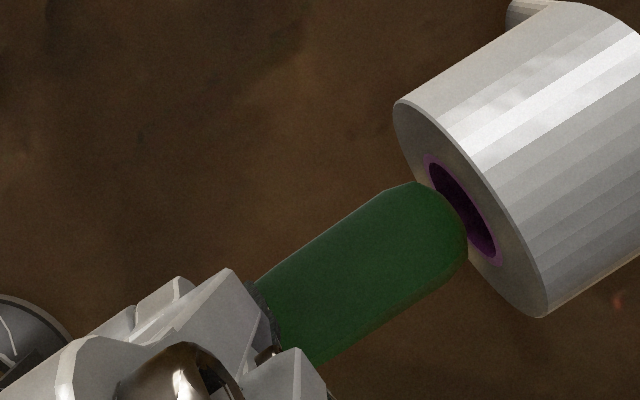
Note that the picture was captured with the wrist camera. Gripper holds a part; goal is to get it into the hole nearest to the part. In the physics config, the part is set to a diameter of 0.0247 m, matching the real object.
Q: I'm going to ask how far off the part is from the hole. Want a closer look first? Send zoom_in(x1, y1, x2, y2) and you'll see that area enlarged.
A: zoom_in(290, 90, 560, 360)
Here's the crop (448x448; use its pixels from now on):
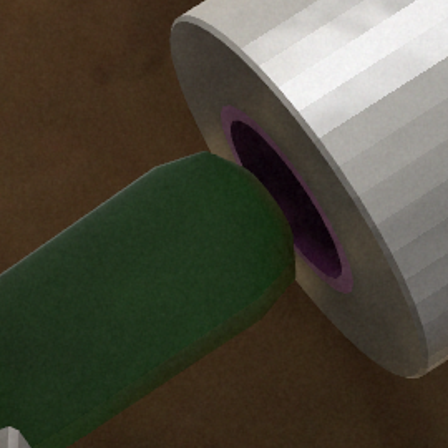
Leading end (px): [267, 204]
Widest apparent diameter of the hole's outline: 190 px
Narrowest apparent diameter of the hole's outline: 41 px
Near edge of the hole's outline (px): [303, 187]
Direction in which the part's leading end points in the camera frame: [0.84, -0.54, 0.03]
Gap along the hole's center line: 2.5 mm
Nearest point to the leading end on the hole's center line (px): [268, 209]
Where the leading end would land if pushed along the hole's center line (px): [283, 194]
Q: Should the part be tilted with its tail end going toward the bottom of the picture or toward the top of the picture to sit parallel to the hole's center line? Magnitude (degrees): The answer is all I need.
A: 0.6° up
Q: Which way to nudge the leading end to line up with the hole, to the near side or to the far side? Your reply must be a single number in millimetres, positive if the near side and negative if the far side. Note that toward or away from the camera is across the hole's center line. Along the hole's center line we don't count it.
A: -1.6
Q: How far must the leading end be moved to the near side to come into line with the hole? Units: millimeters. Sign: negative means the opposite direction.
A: -1.6
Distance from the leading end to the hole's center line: 1.7 mm
